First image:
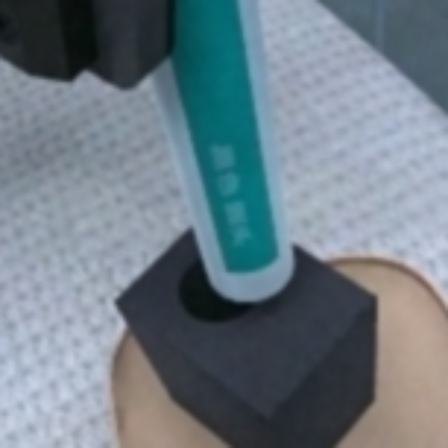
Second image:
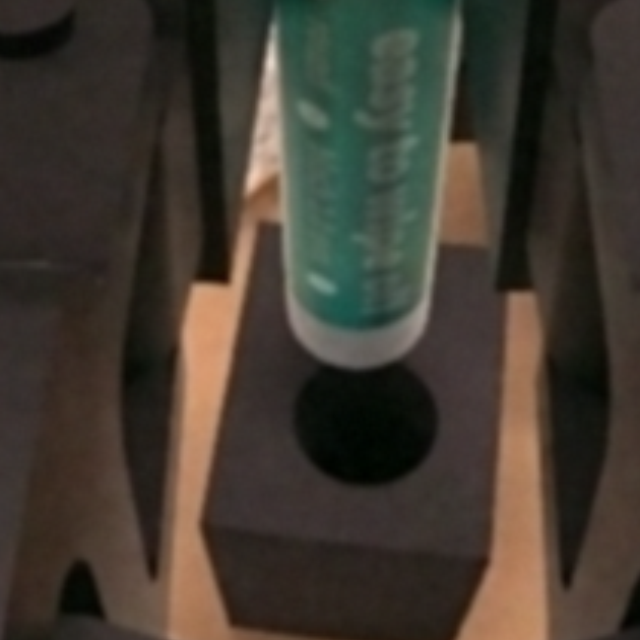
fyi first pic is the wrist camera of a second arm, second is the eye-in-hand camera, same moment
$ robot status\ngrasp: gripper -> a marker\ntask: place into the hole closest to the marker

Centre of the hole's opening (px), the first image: [220, 285]
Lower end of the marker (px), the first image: [250, 266]
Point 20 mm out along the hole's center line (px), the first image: [201, 228]
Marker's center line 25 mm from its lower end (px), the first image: [231, 180]
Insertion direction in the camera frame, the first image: [0.06, 0.43, 0.90]
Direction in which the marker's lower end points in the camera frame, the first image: [0.04, 0.44, 0.90]
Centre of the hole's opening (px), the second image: [365, 419]
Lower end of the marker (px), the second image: [357, 308]
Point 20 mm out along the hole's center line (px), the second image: [371, 349]
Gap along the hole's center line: 12.3 mm
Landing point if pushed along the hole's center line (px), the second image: [355, 352]
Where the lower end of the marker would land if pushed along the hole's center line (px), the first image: [259, 300]
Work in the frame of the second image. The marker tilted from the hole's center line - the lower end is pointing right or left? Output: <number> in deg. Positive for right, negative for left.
1
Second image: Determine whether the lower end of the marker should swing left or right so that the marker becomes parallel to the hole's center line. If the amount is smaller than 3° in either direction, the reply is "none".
none
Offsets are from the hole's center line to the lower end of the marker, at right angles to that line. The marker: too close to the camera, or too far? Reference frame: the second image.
Too far
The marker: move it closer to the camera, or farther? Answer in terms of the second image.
Closer
